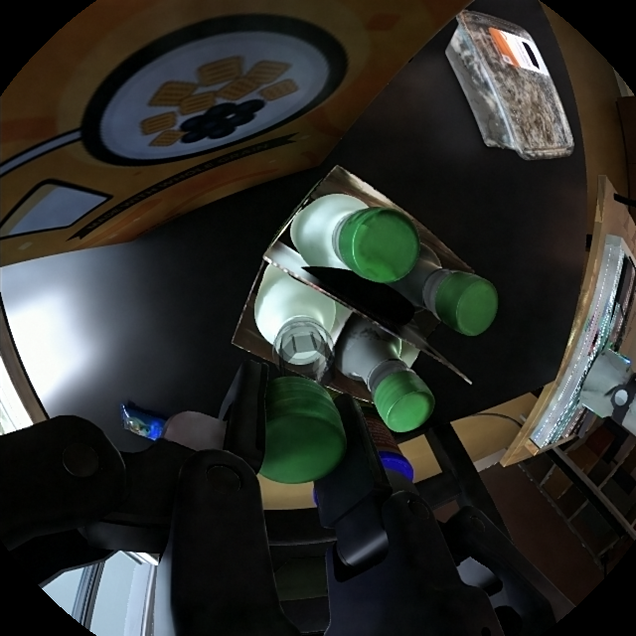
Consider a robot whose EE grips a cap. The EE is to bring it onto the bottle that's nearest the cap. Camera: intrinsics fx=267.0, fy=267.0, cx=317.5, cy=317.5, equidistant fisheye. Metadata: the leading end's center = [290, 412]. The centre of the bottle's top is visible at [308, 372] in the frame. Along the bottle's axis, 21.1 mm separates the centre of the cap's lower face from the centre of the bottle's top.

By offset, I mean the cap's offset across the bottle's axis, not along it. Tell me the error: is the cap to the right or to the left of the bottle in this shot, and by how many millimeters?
To the left, 7.8 millimeters

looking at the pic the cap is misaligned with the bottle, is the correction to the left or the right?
to the right

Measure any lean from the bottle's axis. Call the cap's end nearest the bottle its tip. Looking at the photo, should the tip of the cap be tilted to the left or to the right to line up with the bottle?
To the right.

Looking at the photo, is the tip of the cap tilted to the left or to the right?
To the left.

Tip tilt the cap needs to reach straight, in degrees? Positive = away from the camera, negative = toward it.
-4°

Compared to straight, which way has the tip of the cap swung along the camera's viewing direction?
Away from the camera

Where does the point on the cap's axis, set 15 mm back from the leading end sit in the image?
[296, 447]

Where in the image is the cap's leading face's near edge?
[282, 374]

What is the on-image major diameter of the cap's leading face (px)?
87 px

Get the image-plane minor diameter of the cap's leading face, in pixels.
69 px

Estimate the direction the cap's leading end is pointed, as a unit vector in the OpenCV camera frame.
[-0.19, -0.27, 0.94]

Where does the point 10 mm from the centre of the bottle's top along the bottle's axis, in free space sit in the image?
[311, 388]

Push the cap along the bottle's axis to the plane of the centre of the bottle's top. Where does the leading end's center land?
[286, 374]
